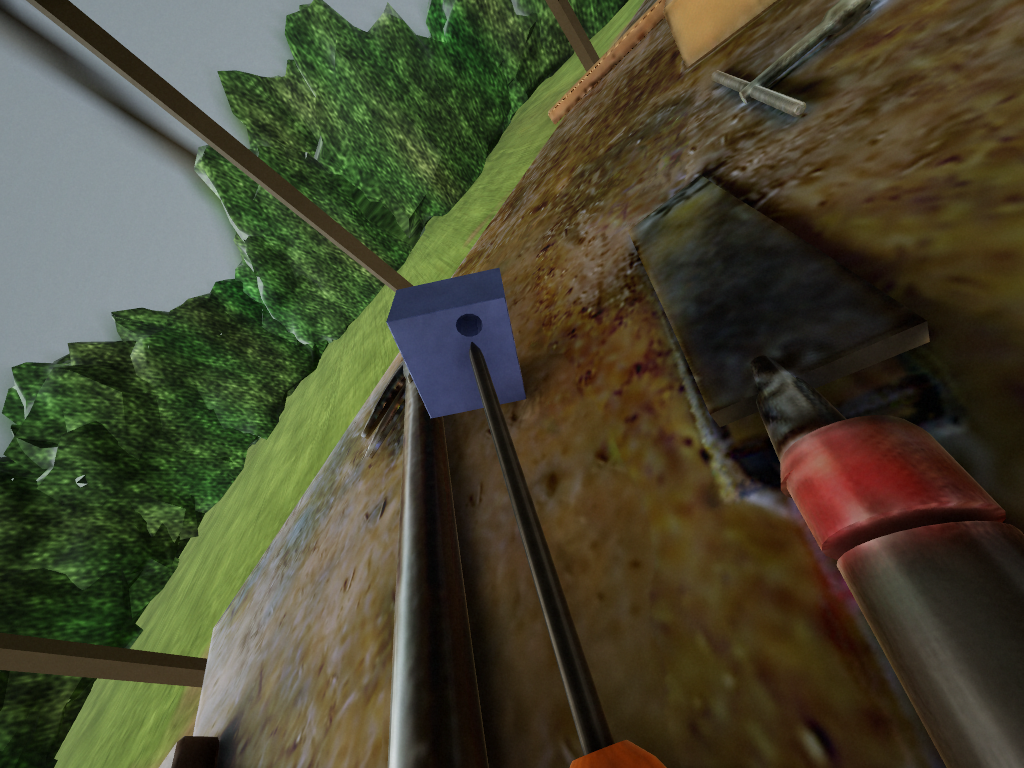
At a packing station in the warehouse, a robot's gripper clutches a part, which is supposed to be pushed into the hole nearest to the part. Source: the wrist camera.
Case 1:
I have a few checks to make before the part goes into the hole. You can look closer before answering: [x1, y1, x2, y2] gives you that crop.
[420, 290, 530, 400]
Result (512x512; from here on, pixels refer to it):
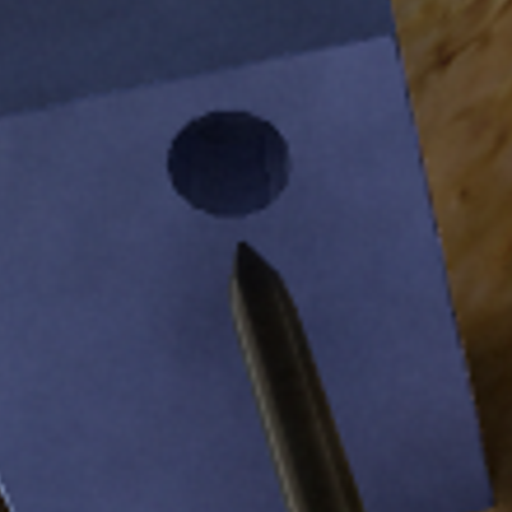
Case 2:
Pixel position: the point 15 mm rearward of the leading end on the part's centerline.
[272, 344]
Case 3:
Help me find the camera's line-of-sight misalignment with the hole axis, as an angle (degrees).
30.0
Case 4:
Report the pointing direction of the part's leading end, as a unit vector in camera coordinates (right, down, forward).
[-0.25, -0.64, 0.73]
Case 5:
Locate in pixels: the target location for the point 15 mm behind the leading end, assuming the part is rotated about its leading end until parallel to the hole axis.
[245, 342]
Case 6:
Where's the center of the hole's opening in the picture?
[229, 164]
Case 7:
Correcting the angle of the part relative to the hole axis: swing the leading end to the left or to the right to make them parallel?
Right
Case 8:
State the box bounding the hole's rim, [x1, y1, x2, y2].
[166, 110, 292, 216]
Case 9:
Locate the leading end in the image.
[242, 245]
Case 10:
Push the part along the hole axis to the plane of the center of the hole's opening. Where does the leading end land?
[240, 191]
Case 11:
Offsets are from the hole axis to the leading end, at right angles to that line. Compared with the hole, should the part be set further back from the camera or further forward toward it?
Further forward
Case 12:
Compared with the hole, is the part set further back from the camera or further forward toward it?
Further back
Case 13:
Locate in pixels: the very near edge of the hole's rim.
[228, 108]
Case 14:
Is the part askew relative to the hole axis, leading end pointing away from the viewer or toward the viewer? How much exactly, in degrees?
1.4° toward
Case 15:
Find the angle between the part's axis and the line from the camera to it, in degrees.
35.1
